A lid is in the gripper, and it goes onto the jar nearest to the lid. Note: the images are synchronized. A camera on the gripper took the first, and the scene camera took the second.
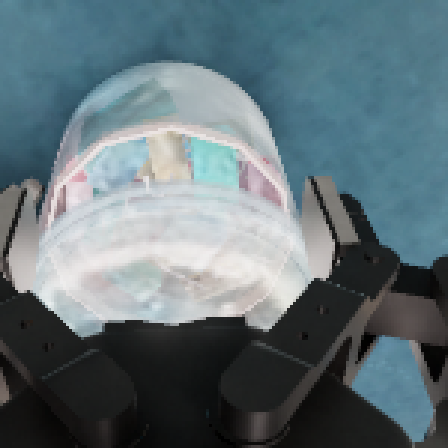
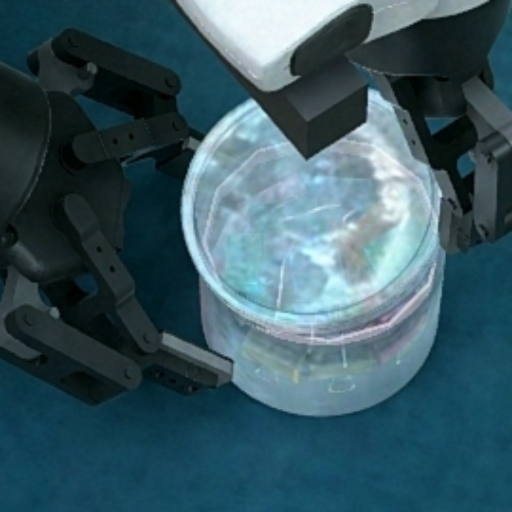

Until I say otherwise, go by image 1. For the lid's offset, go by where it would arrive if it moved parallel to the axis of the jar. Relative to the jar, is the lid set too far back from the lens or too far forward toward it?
Too far back from the lens, 3.7 mm.
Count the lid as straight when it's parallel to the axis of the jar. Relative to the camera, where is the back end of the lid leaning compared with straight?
Away from the camera
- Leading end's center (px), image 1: [172, 292]
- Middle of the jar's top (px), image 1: [169, 245]
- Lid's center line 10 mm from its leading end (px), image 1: [173, 315]
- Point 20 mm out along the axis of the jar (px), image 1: [169, 278]
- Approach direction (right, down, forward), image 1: [-0.02, -0.63, 0.78]
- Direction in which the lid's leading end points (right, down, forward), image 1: [-0.05, -0.77, 0.63]
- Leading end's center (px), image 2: [316, 212]
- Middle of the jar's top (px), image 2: [322, 235]
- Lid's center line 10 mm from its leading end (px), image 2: [313, 202]
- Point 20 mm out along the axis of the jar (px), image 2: [323, 210]
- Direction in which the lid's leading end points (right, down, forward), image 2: [0.13, 0.39, 0.91]
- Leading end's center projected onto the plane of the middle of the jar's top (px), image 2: [315, 242]
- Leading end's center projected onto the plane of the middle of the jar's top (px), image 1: [171, 253]
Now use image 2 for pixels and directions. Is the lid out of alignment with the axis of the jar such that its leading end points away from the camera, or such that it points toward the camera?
Away
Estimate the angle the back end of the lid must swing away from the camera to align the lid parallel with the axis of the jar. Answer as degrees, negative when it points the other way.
8
